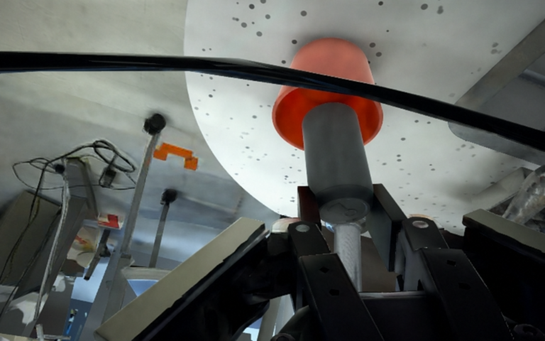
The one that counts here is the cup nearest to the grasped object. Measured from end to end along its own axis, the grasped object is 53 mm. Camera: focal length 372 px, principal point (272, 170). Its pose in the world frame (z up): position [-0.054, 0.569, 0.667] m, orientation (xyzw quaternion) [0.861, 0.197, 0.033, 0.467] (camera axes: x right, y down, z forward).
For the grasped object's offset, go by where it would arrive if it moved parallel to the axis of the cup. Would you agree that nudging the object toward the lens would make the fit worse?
Yes

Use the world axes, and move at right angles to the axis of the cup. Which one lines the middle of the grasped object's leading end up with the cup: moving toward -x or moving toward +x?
+x

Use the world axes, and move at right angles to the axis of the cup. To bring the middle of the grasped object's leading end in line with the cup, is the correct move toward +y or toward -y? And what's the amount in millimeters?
-y, 5.1 mm

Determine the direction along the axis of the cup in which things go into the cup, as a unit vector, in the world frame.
[0.00, 0.00, -1.00]

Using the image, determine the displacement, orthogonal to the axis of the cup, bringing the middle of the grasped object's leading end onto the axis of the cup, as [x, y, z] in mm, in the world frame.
[0.8, -5.1, 0.0]

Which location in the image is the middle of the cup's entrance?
(326, 121)

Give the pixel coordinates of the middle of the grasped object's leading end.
(329, 120)

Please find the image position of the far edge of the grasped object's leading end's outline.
(328, 137)

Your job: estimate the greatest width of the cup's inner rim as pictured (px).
104 px

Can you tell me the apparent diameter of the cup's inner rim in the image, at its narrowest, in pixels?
70 px

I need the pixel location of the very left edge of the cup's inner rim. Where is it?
(275, 119)

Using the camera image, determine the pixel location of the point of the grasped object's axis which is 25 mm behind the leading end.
(335, 159)

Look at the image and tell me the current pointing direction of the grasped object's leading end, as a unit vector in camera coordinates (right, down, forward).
[-0.02, -0.80, 0.59]

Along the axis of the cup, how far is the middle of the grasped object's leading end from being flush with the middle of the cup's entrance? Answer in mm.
3.3 mm

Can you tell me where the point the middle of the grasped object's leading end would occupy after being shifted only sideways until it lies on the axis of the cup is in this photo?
(325, 126)

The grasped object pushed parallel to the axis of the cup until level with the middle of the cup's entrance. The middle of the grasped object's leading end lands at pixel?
(329, 115)
